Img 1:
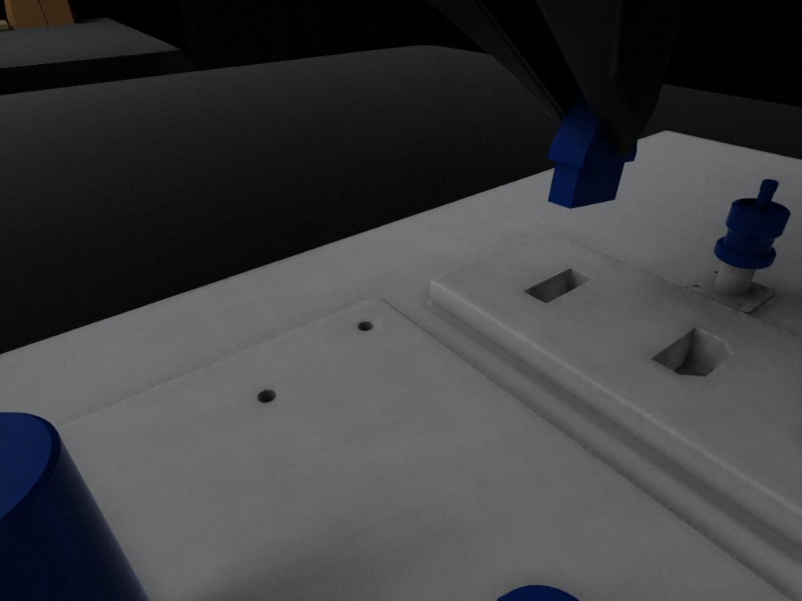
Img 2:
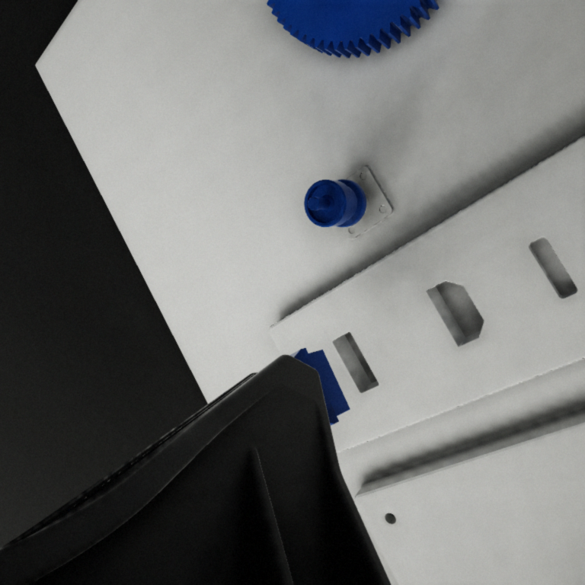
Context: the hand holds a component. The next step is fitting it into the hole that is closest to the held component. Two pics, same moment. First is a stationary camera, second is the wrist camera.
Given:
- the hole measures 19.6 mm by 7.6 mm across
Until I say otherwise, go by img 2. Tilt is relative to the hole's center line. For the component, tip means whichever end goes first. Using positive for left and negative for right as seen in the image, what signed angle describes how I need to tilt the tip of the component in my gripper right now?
5.8°

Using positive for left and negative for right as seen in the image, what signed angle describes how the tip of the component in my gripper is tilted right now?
-5.8°

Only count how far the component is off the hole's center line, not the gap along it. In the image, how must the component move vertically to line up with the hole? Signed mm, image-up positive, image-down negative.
-1 mm

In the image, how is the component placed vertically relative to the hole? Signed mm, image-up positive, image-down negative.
+1 mm

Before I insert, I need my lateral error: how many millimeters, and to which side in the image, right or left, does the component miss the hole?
2 mm, right

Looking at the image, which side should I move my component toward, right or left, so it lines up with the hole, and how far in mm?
Left, 2 mm

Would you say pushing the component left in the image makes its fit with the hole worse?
No

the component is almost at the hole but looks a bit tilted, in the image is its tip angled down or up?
its tip is angled down.
